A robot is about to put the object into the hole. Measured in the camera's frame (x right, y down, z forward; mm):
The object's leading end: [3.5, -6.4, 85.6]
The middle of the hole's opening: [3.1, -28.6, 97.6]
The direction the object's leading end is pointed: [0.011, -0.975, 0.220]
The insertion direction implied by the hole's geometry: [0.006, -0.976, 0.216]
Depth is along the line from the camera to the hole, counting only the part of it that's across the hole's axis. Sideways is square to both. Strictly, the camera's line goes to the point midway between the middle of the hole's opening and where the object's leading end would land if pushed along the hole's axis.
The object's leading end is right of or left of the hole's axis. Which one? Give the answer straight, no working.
right

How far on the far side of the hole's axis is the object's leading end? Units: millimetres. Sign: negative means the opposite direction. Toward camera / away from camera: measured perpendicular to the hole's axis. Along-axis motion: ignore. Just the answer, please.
-6.9

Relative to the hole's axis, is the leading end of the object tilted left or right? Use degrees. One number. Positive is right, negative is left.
0
